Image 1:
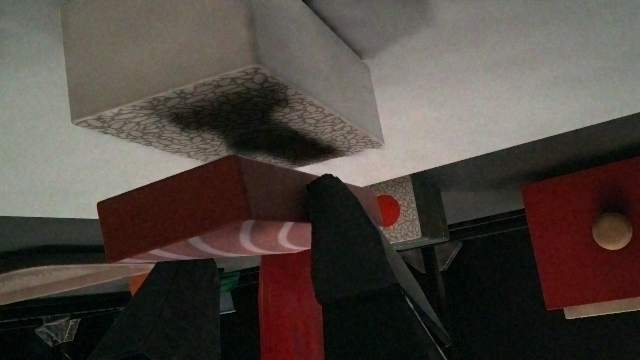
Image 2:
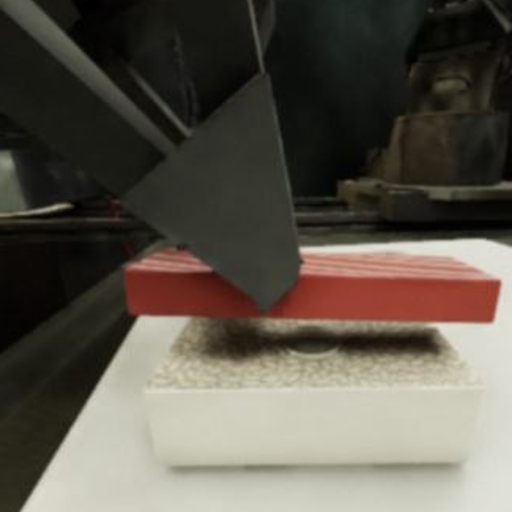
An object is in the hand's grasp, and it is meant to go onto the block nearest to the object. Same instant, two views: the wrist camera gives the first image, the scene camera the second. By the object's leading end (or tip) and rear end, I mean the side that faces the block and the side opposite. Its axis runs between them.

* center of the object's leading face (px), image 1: (268, 194)
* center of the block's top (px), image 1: (260, 145)
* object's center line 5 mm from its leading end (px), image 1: (274, 218)
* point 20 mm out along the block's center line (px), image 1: (276, 242)
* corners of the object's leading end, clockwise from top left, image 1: (90, 203), (234, 152), (375, 189), (286, 217)
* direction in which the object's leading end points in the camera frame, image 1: [-0.25, -0.95, 0.17]
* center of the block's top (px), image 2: (311, 338)
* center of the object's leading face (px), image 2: (311, 300)
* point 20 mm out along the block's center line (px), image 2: (312, 261)
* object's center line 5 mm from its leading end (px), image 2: (312, 280)
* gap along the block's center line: 10.3 mm
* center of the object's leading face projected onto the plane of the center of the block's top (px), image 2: (311, 338)
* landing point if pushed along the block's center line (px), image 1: (260, 145)

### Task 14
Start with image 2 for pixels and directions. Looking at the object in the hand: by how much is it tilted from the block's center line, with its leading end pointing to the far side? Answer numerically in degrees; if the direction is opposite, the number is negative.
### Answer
-4

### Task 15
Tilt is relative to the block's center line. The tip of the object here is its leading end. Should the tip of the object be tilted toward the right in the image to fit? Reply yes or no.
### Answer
yes

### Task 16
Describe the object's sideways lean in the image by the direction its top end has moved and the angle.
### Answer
Right, 2°

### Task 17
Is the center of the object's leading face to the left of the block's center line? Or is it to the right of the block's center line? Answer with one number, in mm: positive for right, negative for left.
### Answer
0.0

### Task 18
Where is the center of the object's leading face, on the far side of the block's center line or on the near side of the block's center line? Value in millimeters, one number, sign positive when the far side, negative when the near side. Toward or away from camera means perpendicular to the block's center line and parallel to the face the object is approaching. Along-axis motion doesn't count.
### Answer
0.0

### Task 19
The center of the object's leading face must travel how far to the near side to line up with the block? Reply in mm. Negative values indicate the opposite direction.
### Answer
0.0

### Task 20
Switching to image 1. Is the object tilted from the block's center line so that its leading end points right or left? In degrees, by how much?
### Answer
4° left

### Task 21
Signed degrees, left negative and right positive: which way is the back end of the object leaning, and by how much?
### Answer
+4°
